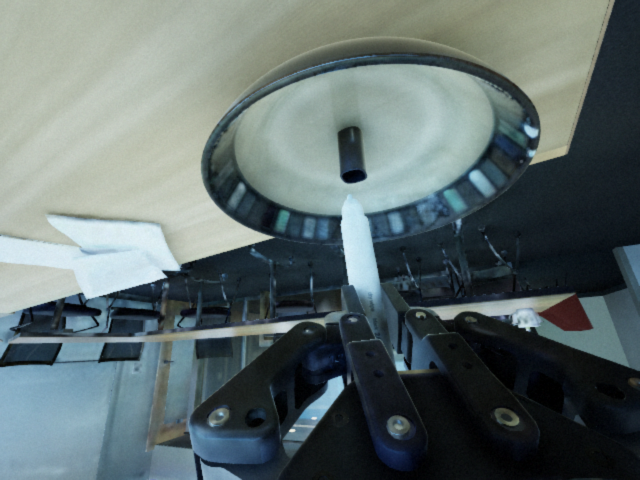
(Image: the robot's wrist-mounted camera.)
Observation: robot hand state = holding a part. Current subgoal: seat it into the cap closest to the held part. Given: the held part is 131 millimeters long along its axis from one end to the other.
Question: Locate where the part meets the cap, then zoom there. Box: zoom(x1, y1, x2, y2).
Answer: zoom(300, 140, 400, 240)
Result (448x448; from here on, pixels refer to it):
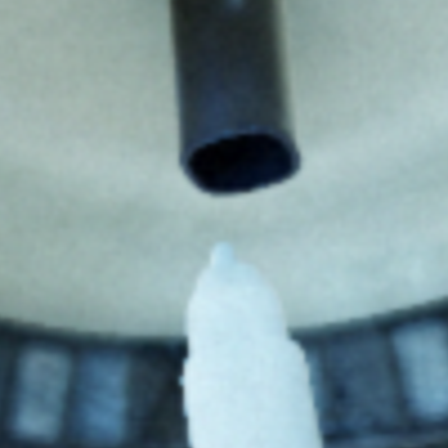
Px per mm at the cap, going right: 6.6
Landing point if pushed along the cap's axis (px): [218, 201]
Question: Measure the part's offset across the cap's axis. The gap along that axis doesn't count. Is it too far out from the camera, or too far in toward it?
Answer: Too far out from the camera, 10.8 mm.
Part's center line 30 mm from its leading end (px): [247, 401]
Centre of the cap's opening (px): [240, 163]
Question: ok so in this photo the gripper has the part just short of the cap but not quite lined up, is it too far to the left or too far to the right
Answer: too far to the left
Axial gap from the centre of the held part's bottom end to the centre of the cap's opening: 8.3 mm
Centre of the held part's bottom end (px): [222, 247]
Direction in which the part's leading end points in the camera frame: [-0.07, -0.84, 0.54]
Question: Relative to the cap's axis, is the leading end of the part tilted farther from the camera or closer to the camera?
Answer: Farther
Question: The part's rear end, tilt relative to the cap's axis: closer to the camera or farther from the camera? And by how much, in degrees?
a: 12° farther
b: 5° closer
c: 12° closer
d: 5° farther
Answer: c
